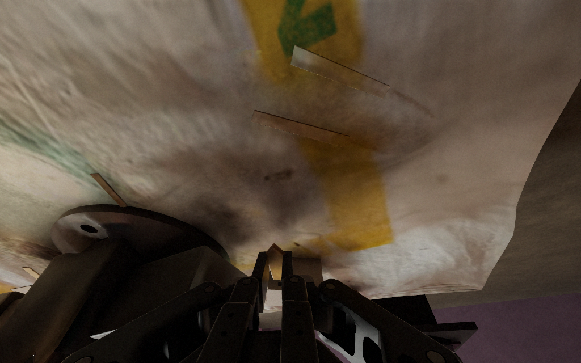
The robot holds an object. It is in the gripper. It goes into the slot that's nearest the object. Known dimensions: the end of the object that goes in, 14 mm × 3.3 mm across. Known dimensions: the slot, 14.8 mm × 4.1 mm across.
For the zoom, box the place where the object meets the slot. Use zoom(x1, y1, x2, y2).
zoom(220, 230, 320, 330)
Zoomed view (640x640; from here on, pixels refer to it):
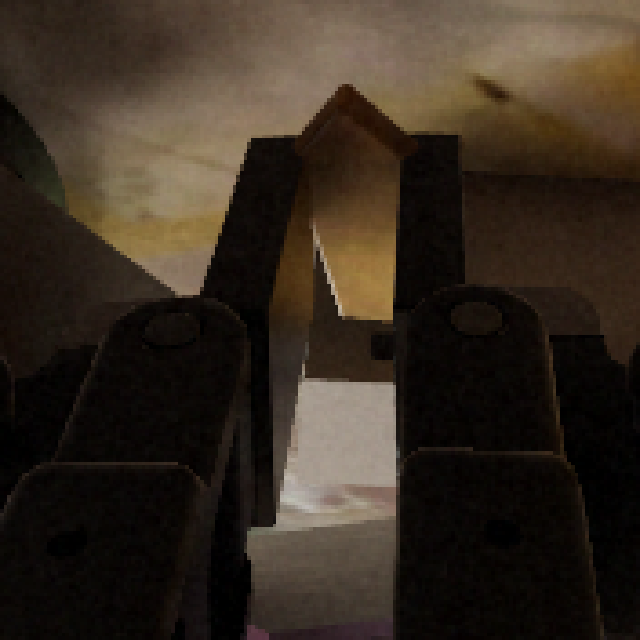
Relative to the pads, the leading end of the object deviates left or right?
Right
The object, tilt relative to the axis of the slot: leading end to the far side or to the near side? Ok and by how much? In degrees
Far side, 8.0 degrees
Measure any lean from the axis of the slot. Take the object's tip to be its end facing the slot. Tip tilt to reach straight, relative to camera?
8.0° toward the camera.
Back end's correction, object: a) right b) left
a
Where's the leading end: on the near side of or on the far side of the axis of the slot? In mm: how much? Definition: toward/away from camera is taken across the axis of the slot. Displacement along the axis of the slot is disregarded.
Near side, 1 mm
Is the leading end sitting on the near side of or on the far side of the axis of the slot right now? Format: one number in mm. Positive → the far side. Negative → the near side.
-1
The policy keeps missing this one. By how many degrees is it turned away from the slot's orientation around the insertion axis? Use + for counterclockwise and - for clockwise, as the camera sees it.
-4.6°
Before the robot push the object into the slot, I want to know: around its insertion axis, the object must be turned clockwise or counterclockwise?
Counterclockwise
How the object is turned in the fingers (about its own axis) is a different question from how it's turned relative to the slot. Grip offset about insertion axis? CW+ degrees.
+5.6°
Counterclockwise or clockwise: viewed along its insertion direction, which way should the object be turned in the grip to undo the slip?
It should be turned counterclockwise in the grip.
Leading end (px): (385, 310)
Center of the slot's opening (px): (417, 347)
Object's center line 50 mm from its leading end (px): (360, 183)
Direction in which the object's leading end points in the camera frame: [0.02, 0.65, 0.76]
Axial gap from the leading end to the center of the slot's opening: 13 mm
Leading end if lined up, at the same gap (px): (425, 310)
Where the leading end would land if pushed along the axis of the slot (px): (379, 348)
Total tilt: 9.9 degrees
